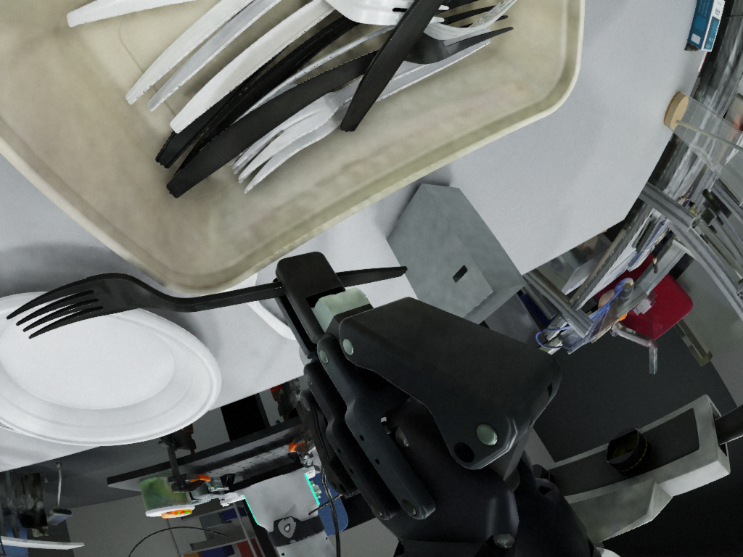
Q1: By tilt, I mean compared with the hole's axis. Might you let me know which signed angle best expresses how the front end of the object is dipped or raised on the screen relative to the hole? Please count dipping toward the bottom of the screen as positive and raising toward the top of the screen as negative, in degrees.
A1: -2°

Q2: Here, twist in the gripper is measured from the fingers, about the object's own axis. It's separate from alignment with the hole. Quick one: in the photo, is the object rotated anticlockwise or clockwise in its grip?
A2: It's rotated clockwise in its grip.

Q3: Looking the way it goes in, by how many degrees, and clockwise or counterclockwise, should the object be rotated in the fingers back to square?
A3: It should be rotated 8° counterclockwise back to square.

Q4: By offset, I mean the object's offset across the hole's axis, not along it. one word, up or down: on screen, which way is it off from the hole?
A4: up

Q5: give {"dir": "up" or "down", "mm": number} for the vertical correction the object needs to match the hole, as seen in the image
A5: {"dir": "down", "mm": 5.2}

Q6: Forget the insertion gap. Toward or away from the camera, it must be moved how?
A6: Toward the camera

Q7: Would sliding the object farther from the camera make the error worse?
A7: Yes
